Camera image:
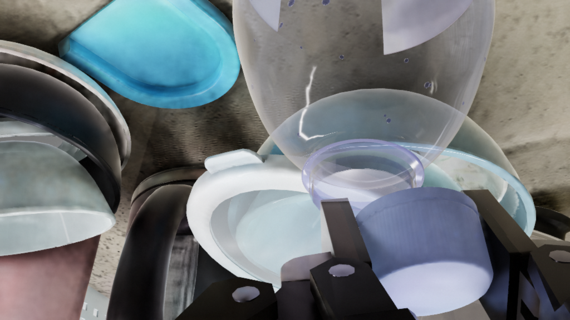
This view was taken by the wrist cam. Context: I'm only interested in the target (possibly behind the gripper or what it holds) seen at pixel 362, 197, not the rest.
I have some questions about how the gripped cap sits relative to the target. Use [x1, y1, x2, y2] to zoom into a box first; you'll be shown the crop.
[230, 0, 550, 320]
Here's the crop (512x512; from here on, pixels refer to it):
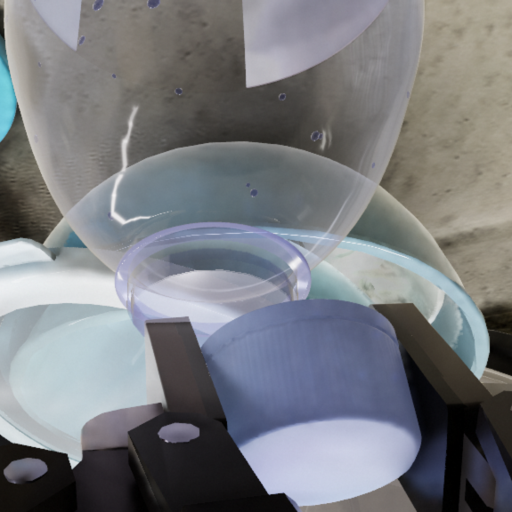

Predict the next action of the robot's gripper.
Swing the gripped cap's rear end 7° left, pivoting on its leading end. Move the gripped cap 12.3 mm left and 2.4 mm to the near side. Then push it straight on.
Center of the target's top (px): (211, 316)
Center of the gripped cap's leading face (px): (294, 354)
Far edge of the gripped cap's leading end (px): (293, 401)
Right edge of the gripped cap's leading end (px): (395, 341)
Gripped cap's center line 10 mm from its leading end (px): (306, 413)
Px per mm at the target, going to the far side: 3.5
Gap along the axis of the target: 5.7 mm
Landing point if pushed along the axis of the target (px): (292, 322)
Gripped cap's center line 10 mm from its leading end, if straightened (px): (298, 413)
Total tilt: 7°
